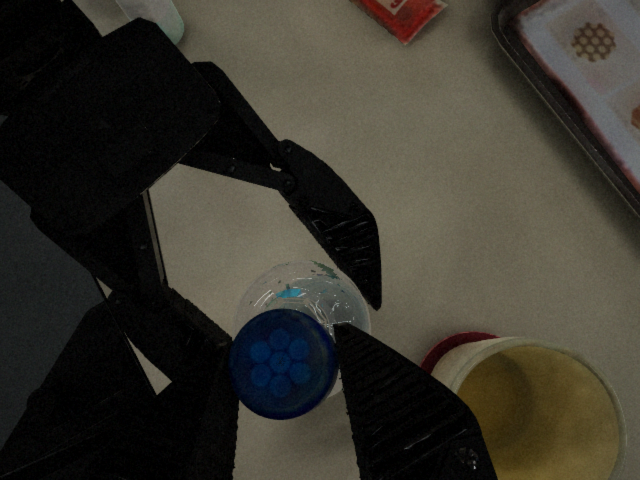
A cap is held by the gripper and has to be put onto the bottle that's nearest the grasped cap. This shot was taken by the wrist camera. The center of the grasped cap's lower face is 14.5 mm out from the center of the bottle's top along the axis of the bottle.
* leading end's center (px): (289,362)
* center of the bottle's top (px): (289,332)
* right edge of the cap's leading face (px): (339,363)
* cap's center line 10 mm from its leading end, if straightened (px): (284,366)
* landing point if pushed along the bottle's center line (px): (294,358)
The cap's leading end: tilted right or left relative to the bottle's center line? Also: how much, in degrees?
1 degree right
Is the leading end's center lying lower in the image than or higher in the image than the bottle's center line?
lower
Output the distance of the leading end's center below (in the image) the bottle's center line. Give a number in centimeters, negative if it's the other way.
0.89
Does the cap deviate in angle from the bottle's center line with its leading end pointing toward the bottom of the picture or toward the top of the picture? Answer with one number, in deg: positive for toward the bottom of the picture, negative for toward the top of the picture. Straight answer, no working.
6
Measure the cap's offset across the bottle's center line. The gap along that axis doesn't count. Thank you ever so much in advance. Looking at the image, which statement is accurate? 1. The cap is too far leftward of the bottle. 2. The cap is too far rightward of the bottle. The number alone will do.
2
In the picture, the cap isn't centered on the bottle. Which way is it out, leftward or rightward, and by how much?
Rightward, 1.9 mm
